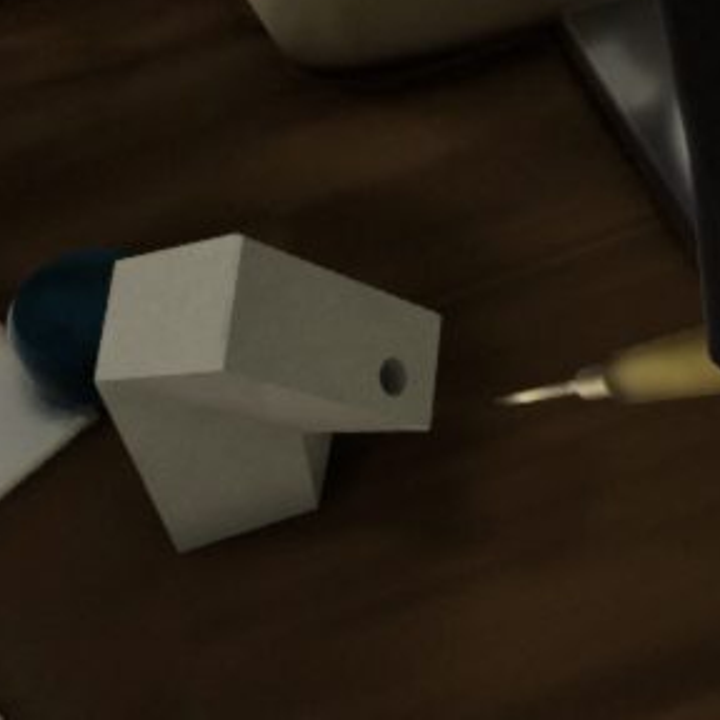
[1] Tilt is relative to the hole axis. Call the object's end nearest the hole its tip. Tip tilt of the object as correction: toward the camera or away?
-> As correction, the tip should be tilted 9° toward the camera.
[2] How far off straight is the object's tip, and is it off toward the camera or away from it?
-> 9°, away from the camera
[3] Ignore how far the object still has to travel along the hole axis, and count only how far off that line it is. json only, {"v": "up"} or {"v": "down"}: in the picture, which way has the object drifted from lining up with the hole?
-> {"v": "down"}
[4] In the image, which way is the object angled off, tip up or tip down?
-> Tip down
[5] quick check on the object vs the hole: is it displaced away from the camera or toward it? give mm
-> away from the camera, 5.3 mm
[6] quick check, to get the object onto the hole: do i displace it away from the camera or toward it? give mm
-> toward the camera, 5.3 mm
